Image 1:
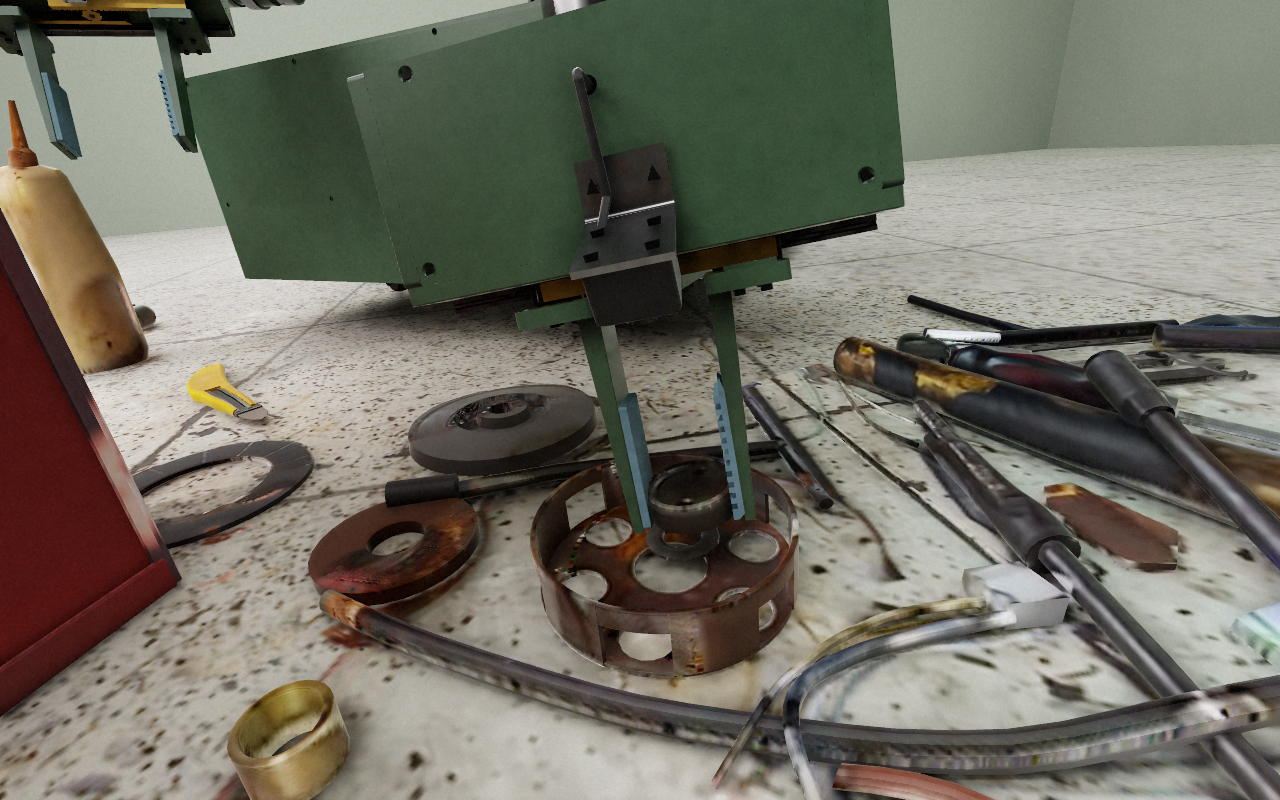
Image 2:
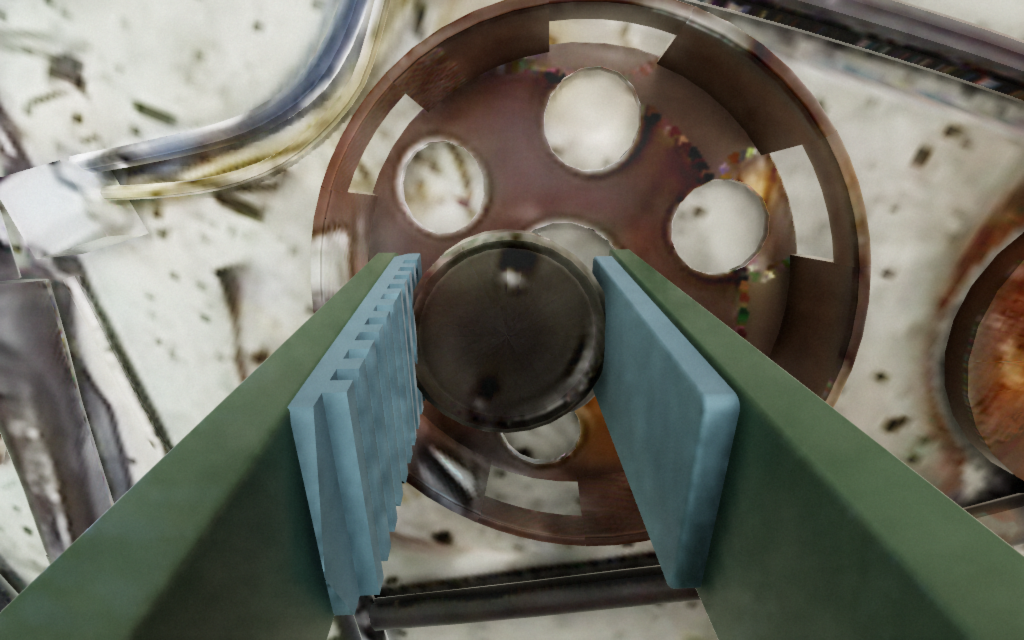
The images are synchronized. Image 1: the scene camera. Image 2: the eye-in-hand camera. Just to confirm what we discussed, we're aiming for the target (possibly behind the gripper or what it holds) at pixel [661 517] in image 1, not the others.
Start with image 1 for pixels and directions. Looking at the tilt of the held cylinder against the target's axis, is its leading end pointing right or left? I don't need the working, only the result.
right

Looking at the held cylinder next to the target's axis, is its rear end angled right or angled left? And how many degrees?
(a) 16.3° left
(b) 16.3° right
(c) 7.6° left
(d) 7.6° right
c

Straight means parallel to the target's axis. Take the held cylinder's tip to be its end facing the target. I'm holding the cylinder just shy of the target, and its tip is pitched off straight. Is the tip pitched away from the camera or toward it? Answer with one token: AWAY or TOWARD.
TOWARD

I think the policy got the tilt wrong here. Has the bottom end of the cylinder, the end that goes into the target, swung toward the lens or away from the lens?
toward

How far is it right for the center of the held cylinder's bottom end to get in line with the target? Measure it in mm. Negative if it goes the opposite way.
-12.4

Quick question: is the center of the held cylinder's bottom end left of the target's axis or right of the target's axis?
right

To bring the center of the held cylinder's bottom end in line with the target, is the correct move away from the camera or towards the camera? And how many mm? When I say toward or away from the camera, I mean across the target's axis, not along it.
1.9 mm towards

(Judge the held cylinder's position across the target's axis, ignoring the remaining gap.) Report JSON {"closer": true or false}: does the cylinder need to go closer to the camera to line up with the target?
{"closer": true}

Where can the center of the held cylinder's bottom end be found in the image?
(694, 507)

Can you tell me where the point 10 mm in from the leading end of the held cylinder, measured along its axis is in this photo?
(690, 484)

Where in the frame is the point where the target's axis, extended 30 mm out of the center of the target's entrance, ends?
(656, 446)

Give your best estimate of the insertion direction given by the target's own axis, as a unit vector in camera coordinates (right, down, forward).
[0.08, 0.92, 0.40]

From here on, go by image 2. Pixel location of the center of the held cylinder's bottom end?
(505, 321)

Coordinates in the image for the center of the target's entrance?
(574, 303)

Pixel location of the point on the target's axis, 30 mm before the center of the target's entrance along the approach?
(582, 353)

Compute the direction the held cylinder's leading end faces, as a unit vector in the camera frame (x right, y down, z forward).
[-0.04, -0.25, 0.97]

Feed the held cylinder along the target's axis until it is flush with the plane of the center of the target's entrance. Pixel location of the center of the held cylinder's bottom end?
(506, 318)

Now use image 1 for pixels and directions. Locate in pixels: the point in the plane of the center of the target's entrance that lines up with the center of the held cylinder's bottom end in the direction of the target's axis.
(695, 513)

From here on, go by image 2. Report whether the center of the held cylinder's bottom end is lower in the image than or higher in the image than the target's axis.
lower

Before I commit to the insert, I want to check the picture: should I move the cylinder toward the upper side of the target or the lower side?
Move it toward the upper side in the picture.
